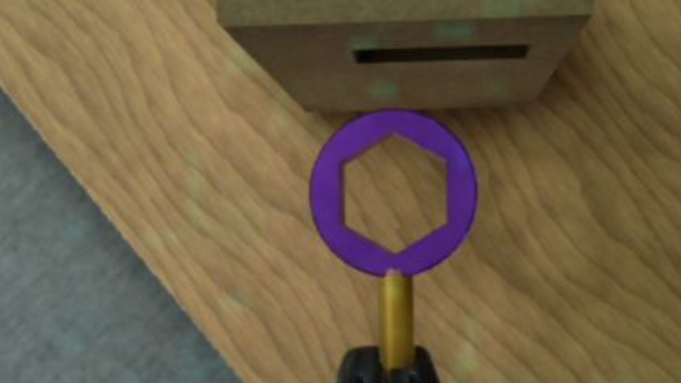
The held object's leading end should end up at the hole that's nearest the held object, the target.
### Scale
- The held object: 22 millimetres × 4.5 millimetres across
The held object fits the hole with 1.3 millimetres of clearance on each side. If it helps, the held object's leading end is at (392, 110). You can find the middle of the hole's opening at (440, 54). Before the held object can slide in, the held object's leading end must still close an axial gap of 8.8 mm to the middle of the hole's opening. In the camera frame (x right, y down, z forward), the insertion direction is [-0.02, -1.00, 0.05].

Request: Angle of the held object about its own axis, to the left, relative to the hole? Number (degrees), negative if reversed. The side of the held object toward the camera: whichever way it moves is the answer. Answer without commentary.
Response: +3
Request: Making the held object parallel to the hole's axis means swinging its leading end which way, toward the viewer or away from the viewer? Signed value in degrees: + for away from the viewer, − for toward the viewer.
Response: +2
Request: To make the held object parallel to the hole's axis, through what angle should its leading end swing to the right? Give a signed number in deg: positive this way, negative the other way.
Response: 0
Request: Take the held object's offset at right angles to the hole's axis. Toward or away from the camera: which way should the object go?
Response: Away from the camera
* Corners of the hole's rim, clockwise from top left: (350, 50), (532, 44), (525, 58), (356, 63)
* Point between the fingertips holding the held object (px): (396, 357)
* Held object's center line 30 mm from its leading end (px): (395, 337)
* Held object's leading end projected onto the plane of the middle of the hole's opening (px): (391, 45)
